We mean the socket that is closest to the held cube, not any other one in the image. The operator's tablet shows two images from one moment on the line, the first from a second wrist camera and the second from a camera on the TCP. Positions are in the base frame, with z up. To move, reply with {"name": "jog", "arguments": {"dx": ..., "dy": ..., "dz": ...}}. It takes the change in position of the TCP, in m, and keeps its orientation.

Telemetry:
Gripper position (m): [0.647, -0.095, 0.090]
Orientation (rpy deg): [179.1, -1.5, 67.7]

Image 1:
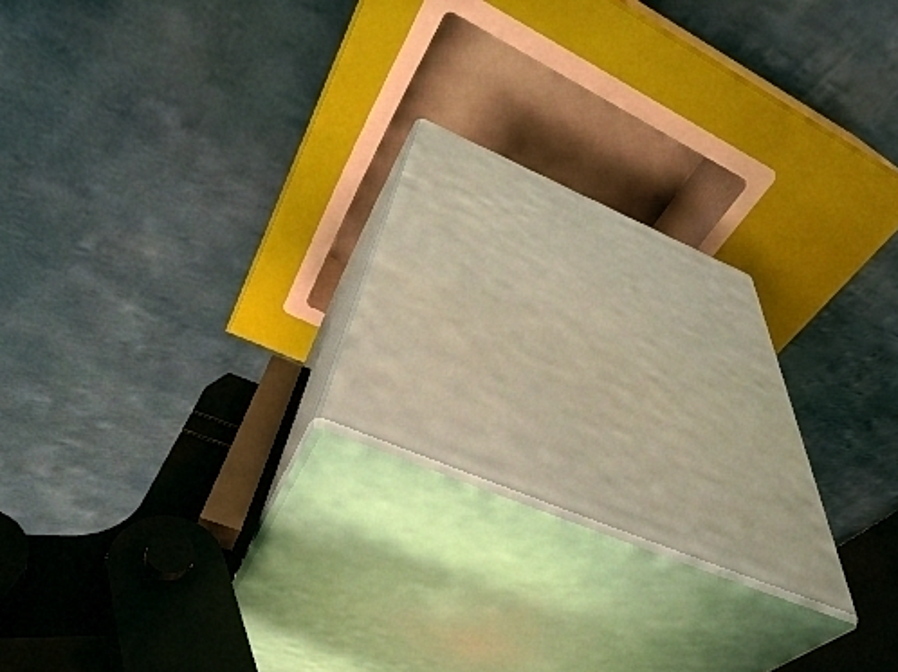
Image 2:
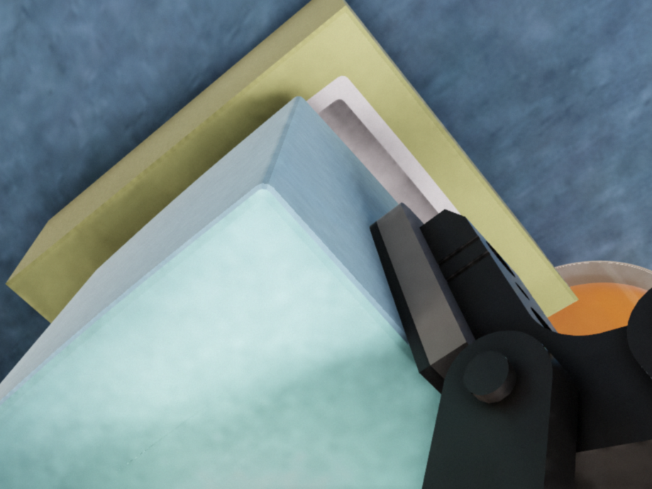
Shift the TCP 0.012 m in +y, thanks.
{"name": "jog", "arguments": {"dx": 0.000, "dy": 0.012, "dz": 0.000}}
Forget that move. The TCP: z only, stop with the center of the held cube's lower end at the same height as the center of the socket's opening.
{"name": "jog", "arguments": {"dx": 0.000, "dy": 0.000, "dz": -0.017}}
